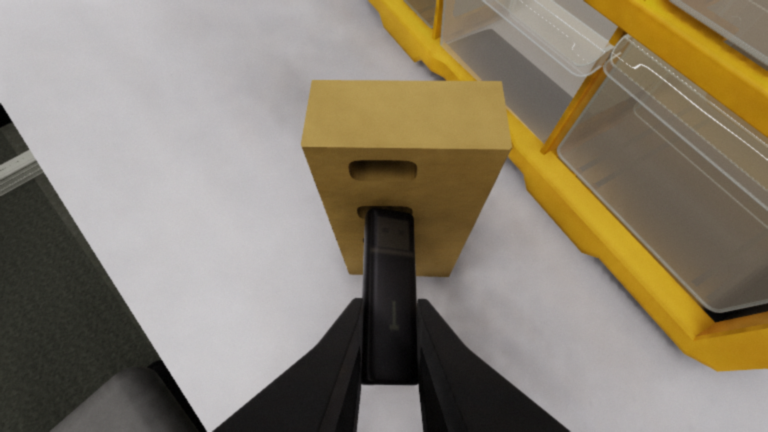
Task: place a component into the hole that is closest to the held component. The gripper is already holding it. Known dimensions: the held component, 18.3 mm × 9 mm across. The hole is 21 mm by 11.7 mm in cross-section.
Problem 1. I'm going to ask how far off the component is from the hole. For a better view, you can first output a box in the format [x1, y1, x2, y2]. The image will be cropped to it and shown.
[270, 140, 550, 420]
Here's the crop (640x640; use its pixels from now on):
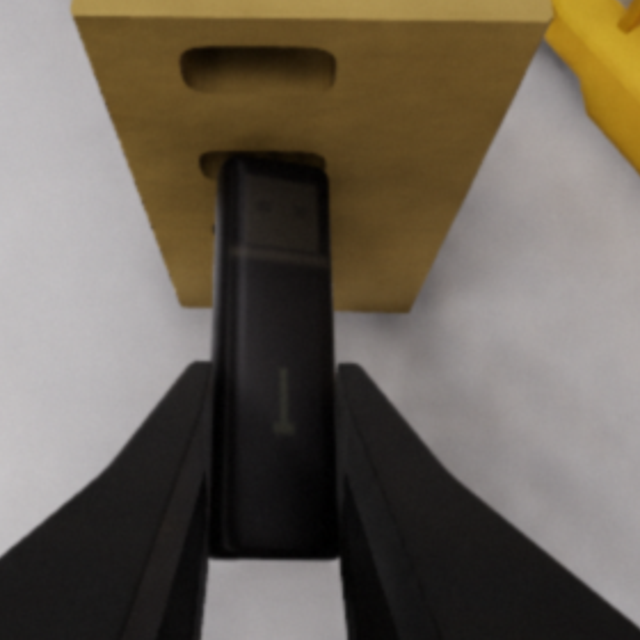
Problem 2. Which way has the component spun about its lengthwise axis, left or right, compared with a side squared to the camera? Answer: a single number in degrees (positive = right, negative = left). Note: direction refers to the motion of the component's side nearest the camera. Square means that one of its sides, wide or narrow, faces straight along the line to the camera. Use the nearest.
20
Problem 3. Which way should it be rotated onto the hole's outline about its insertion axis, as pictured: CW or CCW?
CCW
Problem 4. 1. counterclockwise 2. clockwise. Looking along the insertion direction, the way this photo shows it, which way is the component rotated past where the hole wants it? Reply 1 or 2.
2
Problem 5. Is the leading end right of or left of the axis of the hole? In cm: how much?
0.17 cm right
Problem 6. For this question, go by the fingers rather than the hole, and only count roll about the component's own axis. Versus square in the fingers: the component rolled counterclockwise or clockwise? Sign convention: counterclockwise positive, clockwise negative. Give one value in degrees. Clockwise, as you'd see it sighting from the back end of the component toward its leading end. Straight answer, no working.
-20
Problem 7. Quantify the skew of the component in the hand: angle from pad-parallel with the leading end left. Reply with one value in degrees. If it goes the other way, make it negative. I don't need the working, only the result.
0
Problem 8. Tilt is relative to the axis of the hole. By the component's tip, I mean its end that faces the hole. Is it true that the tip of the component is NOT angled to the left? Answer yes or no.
no
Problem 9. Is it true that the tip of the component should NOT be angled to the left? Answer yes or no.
yes
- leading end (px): (272, 169)
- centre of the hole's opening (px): (262, 167)
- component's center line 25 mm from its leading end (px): (272, 315)
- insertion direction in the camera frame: [0.03, -0.89, 0.44]
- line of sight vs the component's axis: 63°
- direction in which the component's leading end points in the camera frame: [0.01, -0.89, 0.46]
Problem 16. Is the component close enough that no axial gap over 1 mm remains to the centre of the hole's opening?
yes
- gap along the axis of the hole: 0.05 cm
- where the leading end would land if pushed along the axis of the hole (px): (272, 166)
